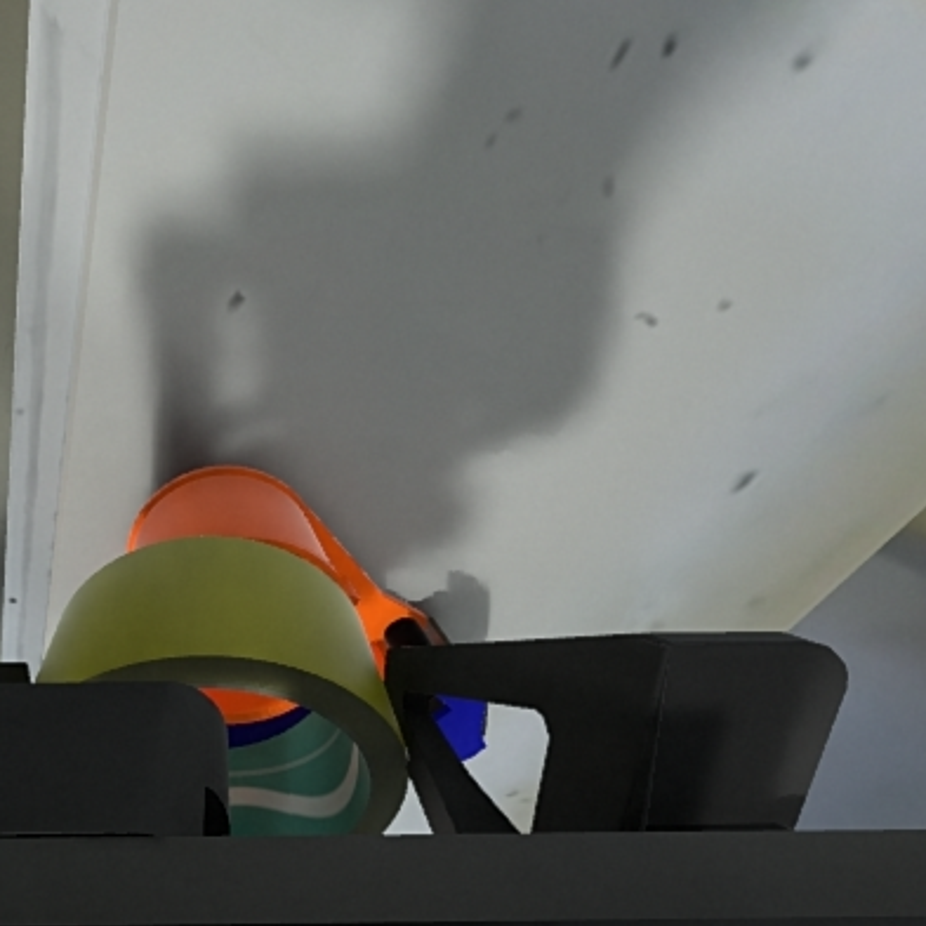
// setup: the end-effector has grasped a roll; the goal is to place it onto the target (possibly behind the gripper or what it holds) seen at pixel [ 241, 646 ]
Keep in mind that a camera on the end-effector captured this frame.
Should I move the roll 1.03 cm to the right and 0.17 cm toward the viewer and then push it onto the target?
Not yet. Swing the roll's rear end 5° to the right, pivoting on its leading end. Then make that move, and slide it straight on.
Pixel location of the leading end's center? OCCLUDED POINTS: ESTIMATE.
[211, 670]
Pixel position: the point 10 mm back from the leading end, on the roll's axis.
[211, 694]
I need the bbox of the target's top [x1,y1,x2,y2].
[123, 542, 354, 725]
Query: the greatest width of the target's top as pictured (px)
233 px
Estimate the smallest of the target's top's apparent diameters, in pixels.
180 px
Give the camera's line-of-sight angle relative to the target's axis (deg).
40°
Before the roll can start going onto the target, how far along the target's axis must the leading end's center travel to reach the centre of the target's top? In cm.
0.74 cm
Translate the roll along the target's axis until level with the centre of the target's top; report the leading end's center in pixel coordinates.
[209, 655]
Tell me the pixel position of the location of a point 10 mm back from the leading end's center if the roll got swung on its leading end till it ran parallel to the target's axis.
[214, 693]
